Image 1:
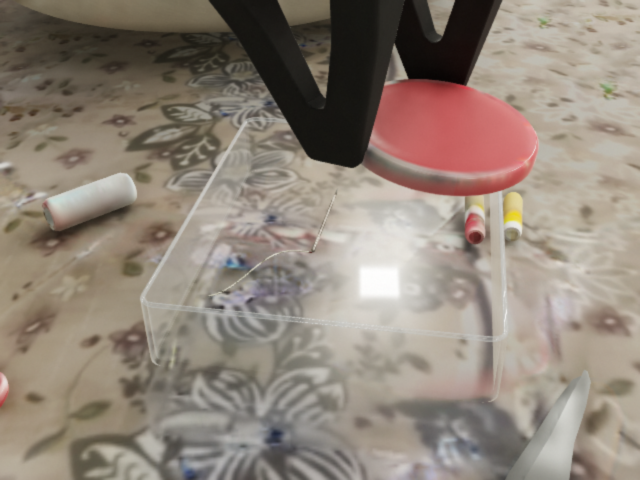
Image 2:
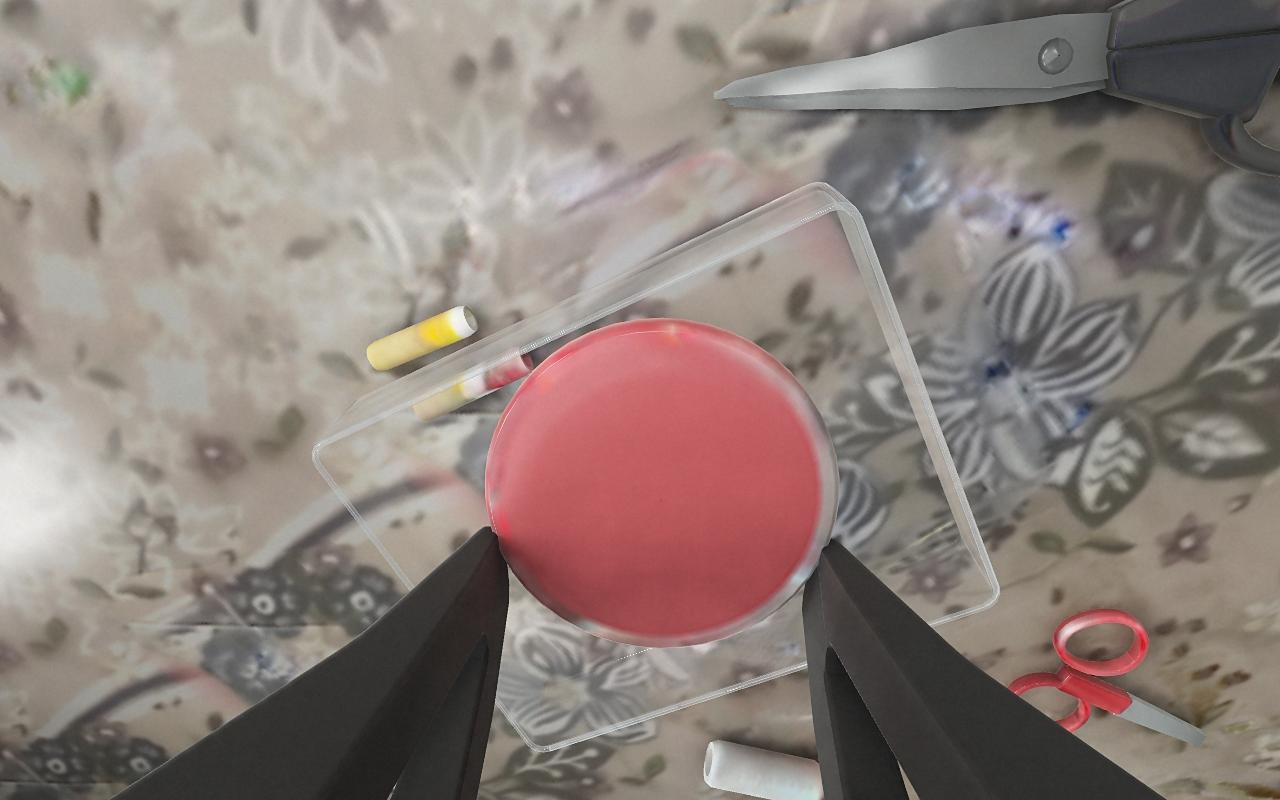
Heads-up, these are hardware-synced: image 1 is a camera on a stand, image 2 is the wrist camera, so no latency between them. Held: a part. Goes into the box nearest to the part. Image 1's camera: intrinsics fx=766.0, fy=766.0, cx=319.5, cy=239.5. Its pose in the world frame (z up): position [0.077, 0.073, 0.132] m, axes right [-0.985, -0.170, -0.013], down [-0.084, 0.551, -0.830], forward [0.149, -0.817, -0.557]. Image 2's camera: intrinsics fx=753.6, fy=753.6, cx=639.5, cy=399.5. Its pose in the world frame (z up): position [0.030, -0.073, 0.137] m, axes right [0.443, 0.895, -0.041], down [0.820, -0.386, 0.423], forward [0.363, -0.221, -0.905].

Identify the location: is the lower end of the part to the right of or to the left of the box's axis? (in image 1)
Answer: right
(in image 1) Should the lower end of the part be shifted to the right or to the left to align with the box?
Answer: left
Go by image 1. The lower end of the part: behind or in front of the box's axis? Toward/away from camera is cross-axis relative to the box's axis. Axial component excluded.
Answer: in front
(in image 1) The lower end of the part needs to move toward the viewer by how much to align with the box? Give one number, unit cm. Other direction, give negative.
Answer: -1.28
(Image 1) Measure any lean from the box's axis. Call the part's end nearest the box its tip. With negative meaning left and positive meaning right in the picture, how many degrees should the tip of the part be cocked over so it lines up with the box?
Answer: 6°
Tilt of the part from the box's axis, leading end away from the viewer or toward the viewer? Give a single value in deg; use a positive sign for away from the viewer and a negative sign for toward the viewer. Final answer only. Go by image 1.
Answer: 4
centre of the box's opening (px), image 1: (347, 203)
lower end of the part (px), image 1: (436, 142)
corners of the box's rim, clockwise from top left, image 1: (247, 118), (496, 133), (505, 339), (139, 302)
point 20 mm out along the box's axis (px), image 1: (348, 139)
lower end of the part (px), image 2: (660, 483)
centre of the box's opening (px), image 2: (663, 528)
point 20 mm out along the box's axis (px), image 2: (662, 600)
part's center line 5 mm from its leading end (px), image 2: (660, 499)
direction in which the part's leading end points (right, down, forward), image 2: [0.04, -0.30, 0.95]
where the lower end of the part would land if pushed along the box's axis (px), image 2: (663, 403)
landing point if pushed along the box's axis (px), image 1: (429, 232)
